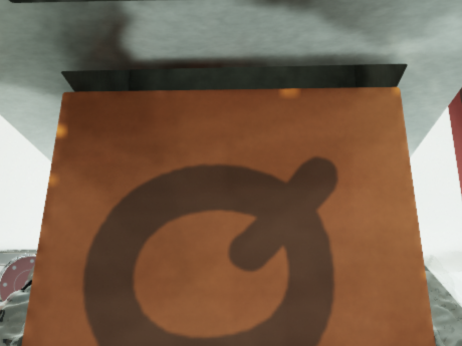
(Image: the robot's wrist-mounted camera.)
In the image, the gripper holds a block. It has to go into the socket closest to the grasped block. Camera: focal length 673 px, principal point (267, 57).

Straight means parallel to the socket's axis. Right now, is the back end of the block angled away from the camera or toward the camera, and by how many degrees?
Toward the camera, 8 degrees
